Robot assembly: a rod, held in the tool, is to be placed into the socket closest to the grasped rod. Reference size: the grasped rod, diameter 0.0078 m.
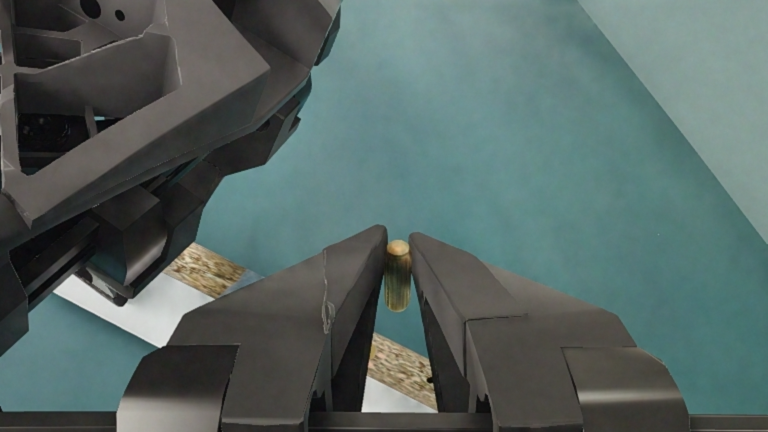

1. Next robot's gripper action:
Tilt the rod's upper end 13 degrees right, pivoting on its bottom. Move the rod 0.0049 m left and 0.0064 m to the near side. Then push it straight in.
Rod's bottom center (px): (397, 304)
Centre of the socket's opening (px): (363, 349)
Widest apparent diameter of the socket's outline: 26 px
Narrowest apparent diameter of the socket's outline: 22 px
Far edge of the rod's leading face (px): (400, 295)
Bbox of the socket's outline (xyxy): [350, 338, 375, 361]
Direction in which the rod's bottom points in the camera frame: [0.01, 0.74, 0.68]

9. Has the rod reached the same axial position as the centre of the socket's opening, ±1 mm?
No
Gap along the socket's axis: 0.0200 m
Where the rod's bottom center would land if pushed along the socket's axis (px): (383, 339)
